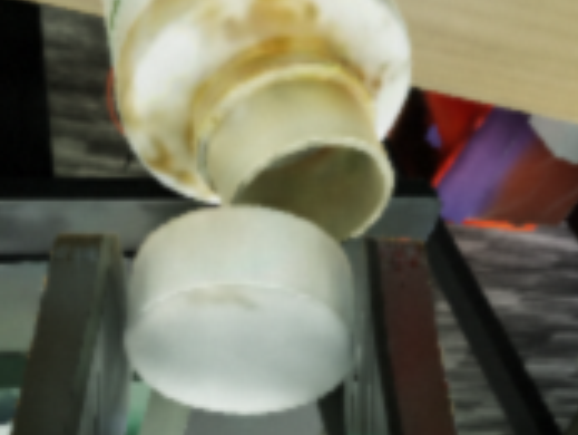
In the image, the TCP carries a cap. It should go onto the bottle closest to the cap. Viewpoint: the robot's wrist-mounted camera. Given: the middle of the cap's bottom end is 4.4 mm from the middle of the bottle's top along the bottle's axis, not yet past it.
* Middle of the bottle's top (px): (312, 203)
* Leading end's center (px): (242, 279)
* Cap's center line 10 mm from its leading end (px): (239, 348)
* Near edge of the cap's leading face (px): (213, 204)
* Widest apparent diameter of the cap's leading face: 219 px
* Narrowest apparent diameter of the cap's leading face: 138 px
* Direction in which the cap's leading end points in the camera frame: [0.03, -0.71, 0.70]
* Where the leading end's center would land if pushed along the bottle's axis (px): (234, 252)
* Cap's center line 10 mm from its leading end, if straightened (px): (261, 347)
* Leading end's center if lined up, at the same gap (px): (322, 230)
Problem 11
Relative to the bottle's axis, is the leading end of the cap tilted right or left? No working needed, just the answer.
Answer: Right
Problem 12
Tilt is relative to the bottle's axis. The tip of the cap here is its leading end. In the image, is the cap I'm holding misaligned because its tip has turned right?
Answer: Yes
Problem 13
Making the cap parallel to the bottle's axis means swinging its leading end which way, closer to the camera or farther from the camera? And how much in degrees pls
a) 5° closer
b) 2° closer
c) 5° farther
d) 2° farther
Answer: a
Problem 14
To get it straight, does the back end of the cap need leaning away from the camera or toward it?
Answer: Away from the camera
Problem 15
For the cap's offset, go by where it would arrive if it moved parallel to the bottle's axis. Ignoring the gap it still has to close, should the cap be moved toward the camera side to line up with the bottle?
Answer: Yes
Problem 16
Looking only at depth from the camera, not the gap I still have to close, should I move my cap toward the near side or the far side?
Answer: Toward the near side.
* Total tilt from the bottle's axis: 15°
